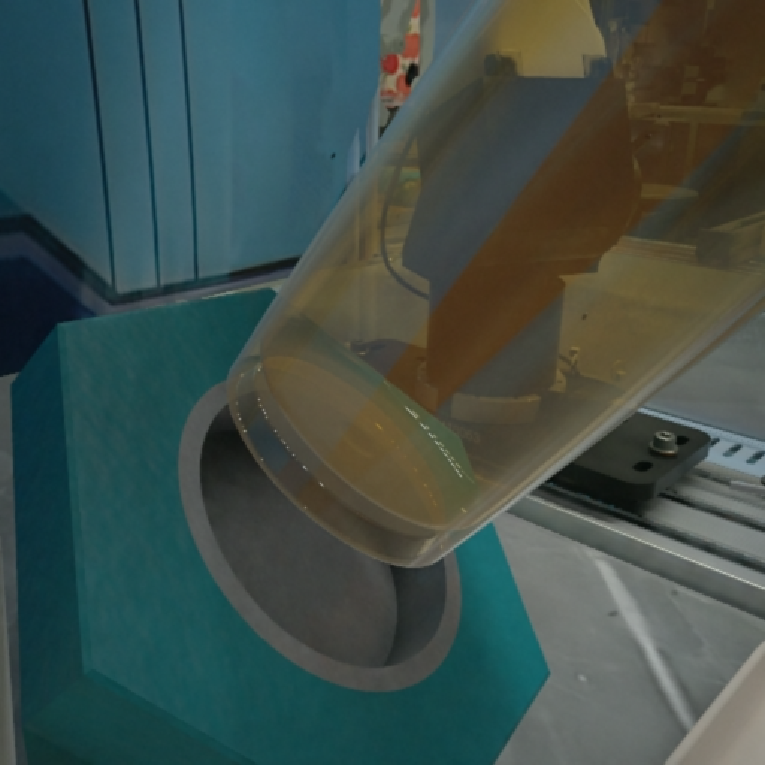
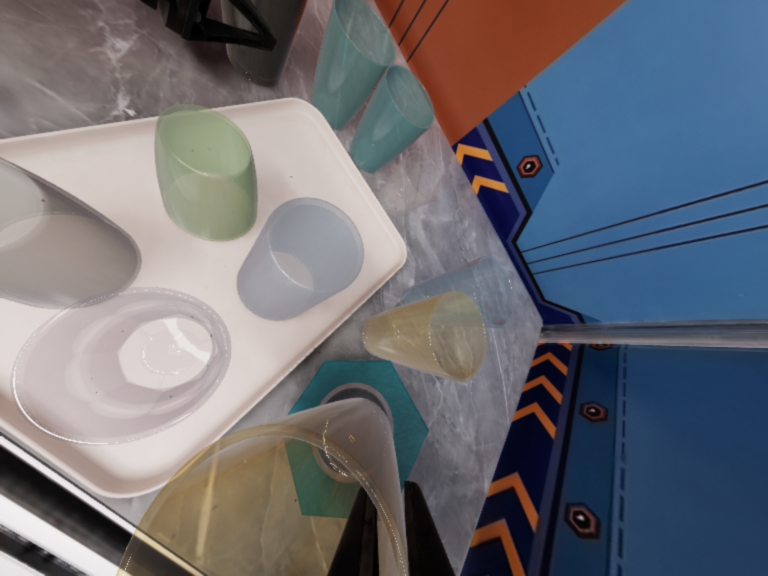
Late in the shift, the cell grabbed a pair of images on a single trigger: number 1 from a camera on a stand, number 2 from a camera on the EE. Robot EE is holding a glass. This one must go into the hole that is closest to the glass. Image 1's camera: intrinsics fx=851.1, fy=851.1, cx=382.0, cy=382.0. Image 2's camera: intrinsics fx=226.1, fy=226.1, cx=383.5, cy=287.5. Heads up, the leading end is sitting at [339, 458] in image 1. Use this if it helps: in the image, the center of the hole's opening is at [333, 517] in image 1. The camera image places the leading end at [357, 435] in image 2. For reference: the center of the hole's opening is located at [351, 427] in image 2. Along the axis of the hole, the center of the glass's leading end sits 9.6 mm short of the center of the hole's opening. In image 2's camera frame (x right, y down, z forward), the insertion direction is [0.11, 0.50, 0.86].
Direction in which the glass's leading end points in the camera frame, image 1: [-0.64, 0.70, 0.31]

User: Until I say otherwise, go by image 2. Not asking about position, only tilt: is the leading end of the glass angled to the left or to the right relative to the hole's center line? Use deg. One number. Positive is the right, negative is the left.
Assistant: -1
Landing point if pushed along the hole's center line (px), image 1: [311, 481]

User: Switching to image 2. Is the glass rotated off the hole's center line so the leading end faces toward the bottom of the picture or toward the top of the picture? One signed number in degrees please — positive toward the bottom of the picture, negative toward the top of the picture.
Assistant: -13
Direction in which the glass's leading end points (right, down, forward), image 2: [0.09, 0.30, 0.95]
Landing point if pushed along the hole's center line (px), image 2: [359, 435]

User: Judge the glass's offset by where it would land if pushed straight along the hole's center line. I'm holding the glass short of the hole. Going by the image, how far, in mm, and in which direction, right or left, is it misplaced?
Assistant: 7 mm, right

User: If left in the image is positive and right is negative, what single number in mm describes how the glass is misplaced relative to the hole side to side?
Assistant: -7 mm
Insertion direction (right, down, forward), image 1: [-0.65, 0.57, 0.50]
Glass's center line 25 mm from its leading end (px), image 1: [416, 375]
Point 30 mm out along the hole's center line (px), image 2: [342, 428]
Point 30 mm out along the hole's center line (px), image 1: [428, 442]

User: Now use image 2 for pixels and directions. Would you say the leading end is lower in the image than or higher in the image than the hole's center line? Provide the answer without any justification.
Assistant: Lower

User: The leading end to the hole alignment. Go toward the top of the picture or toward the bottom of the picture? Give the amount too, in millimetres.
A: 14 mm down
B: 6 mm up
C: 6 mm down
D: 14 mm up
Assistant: B
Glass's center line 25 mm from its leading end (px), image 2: [350, 446]

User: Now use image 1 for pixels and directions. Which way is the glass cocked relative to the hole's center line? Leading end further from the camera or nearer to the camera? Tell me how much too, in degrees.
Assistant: 11° nearer

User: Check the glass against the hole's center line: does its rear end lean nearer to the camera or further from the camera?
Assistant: Further
